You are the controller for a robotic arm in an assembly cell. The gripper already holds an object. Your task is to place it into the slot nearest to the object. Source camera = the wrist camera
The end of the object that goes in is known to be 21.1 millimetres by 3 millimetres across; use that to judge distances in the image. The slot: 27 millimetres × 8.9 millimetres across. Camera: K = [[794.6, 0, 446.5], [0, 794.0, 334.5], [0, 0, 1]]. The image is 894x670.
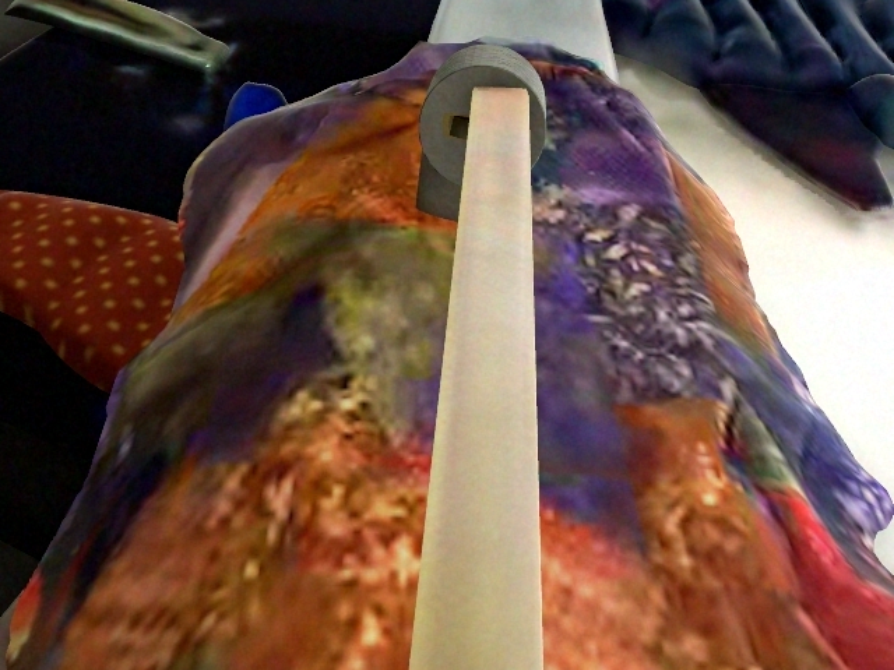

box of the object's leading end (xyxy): [474, 85, 527, 94]
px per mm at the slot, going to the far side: 2.5
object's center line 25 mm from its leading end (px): [499, 118]
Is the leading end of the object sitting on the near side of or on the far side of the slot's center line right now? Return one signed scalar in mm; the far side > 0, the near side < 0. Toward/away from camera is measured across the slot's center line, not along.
-17.1
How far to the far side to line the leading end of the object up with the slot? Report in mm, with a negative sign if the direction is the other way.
+17.1
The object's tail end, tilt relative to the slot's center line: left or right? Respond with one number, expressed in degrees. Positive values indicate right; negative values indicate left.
+2
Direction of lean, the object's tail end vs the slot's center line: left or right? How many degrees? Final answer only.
right, 2 degrees
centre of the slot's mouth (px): [482, 131]
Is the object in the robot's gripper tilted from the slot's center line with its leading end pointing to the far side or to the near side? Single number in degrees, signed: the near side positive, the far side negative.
+6
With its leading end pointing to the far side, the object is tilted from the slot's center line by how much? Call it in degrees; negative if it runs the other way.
-6
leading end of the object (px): [500, 90]
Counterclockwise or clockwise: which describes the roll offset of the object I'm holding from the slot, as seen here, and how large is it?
Counterclockwise, 7°.
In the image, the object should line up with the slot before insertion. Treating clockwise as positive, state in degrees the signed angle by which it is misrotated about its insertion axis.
-7°
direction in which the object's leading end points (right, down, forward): [0.07, -0.64, 0.77]
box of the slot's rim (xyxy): [448, 115, 515, 146]
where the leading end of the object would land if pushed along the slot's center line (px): [501, 89]
